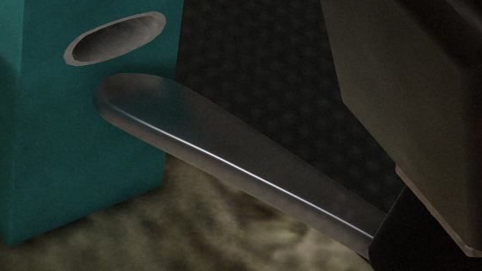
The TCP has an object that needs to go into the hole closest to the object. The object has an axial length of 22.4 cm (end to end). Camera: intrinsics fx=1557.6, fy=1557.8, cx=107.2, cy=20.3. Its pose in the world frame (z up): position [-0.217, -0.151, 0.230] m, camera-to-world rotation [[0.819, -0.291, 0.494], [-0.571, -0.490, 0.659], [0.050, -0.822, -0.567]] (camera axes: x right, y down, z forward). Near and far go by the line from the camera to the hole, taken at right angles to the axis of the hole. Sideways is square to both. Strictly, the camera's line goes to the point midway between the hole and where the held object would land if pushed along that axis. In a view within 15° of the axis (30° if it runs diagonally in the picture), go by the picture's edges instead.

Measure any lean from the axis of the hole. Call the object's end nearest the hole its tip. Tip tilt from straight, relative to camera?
8.8° away from the camera.
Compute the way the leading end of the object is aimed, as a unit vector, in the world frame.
[0.00, 0.98, -0.20]
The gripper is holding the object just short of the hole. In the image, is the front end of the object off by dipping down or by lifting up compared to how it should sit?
down
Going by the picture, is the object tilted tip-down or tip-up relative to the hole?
tip-down
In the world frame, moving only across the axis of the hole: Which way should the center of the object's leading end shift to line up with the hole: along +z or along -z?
+z
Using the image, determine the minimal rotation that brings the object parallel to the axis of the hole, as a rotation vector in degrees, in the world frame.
[12, 0, 0]
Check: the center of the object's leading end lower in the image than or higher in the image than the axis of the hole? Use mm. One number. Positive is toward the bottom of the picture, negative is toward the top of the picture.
7.6
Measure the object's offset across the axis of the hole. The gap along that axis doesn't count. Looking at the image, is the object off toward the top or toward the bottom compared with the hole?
It's off toward the bottom of the image.
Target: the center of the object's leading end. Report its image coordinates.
(108, 82)
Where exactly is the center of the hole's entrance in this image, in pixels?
(115, 39)
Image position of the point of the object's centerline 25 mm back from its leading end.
(183, 127)
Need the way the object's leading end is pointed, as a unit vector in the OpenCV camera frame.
[-0.57, -0.31, 0.76]
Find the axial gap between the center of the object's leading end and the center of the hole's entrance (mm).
4.8
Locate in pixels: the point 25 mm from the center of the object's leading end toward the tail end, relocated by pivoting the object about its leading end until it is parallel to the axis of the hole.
(182, 149)
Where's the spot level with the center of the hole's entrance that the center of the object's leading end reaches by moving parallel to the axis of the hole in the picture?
(95, 70)
